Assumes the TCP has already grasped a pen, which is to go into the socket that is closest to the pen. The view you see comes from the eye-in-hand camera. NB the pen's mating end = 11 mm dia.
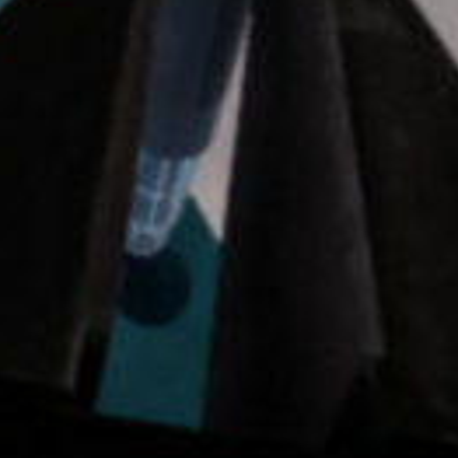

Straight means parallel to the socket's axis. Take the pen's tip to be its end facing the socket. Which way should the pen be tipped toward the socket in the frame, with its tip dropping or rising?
rising
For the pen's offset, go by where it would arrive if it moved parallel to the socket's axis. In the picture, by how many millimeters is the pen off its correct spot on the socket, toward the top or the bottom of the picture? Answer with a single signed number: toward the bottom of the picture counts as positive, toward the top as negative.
-0.9 mm
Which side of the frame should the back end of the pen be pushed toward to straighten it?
Right
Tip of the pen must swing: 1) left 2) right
1
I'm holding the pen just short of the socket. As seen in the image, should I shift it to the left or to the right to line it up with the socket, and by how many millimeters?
To the right, 2.6 mm
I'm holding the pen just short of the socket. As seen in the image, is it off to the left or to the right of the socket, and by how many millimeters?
To the left, 2.6 mm
